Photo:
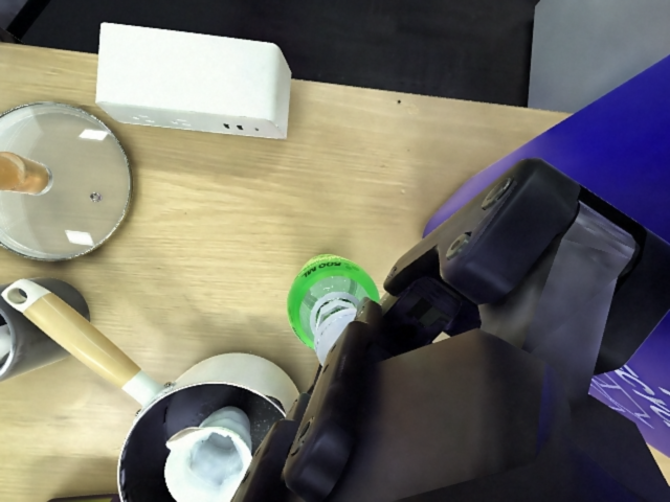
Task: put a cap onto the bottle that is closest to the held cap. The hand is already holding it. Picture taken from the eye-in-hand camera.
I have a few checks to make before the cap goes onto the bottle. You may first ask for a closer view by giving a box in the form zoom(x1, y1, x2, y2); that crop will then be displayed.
zoom(290, 280, 410, 400)
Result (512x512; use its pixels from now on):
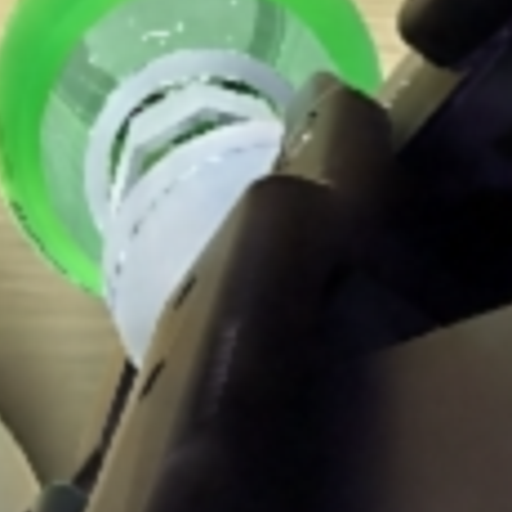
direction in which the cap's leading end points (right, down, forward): [-0.37, -0.34, 0.86]
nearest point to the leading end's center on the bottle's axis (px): (224, 235)
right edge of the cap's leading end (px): (346, 181)
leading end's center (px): (227, 240)
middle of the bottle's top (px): (218, 213)

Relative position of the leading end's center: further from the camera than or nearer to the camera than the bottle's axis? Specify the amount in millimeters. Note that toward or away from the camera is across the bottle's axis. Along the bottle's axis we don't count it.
0.6 mm further

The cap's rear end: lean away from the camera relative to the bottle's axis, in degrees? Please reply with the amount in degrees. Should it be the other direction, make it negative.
25
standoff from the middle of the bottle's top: 8.6 mm
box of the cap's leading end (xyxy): [100, 119, 347, 354]

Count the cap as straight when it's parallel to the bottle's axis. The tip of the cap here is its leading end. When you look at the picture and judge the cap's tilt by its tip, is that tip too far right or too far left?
The tip is too far left.

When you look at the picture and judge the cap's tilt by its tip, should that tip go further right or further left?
The tip should go further right.
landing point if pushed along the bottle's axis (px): (220, 217)
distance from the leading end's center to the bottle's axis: 0.6 mm
